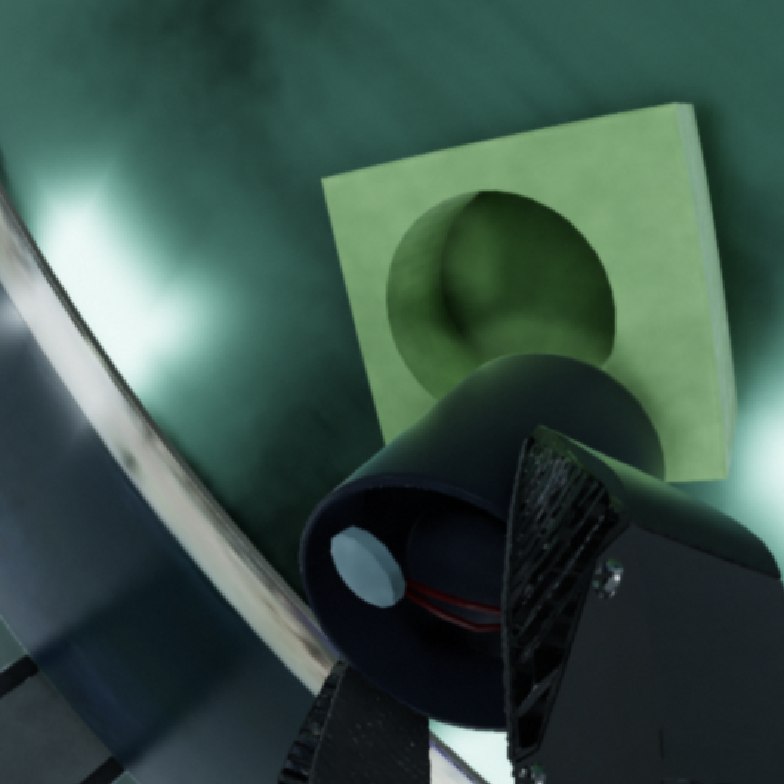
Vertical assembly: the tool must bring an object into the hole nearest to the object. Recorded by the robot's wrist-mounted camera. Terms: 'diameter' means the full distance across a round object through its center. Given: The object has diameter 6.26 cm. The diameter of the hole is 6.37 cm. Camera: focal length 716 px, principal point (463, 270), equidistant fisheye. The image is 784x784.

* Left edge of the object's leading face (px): (444, 439)
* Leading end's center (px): (550, 459)
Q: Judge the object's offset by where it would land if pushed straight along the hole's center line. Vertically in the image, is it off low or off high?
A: Low
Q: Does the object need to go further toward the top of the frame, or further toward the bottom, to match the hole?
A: Further toward the top
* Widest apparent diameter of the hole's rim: 245 px
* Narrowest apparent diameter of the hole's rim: 219 px
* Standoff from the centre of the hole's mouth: 2.8 mm
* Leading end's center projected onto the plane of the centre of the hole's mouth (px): (553, 455)
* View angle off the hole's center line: 27°
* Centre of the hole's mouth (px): (494, 314)
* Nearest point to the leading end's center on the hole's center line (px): (490, 317)
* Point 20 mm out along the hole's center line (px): (463, 337)
